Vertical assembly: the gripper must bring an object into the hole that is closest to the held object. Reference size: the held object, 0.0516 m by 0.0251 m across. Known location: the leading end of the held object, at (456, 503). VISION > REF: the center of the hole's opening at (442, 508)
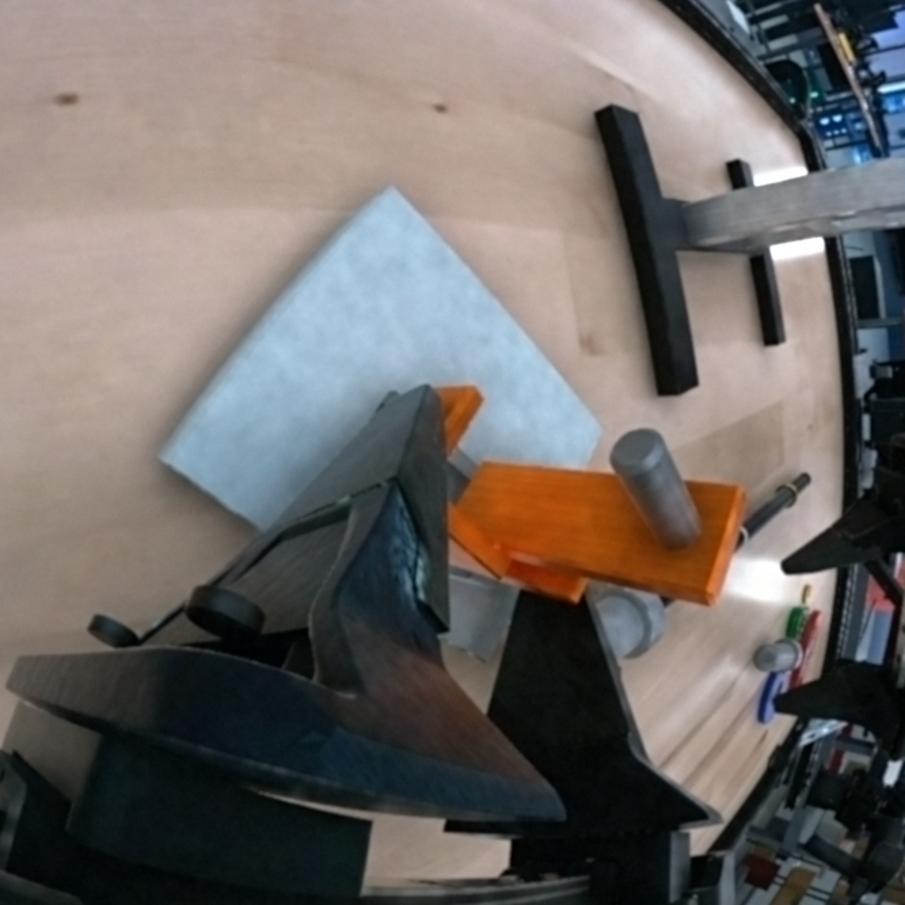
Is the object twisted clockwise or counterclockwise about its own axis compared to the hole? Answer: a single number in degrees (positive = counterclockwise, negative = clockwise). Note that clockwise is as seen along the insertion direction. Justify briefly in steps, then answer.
Across its leading end, its midline runs from (428, 550) to (482, 458)
Matched to the hole, that would run from (429, 551) to (481, 457)
So it's rolled about 2° clockwise
=> -2
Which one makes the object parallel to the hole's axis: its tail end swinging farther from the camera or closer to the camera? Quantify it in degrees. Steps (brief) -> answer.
Leading end at (456, 503)
50 mm back along its center line: (662, 541)
If it were straight, that would be at (650, 537)
The difference has a component of 13.0 px farther from the camera
At about 2.98 px/mm, that's 13.0 / 2.98 = 4.4 mm
Its tail end leans asin(4.4 / 50) = 5° that way, so its leading end points closer to the camera
=> 5° closer
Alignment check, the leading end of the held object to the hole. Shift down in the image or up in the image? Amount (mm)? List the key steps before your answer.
Leading end at (456, 503), hole at (442, 508)
Gap along the axis ≈ 5.2 mm
Pushed straight in, it lands at (442, 500)
Its miss has a component of 8.3 px up in the image
Scale that way ≈ 4.28 px/mm
Offset = 8.3 / 4.28 = 1.9 mm
=> 1.9 mm down
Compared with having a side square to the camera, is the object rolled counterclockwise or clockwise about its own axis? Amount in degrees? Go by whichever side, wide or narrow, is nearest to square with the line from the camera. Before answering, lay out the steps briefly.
Across its leading end, its midline runs from (428, 550) to (482, 458)
Square to the camera, that would run from (444, 557) to (467, 448)
So it's rolled about 25° clockwise
=> 25° clockwise
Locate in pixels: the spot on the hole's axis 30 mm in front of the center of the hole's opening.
(535, 528)
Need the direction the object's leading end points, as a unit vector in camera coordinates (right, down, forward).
[-0.65, -0.04, 0.76]
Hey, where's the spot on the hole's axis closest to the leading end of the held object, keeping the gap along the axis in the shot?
(455, 511)
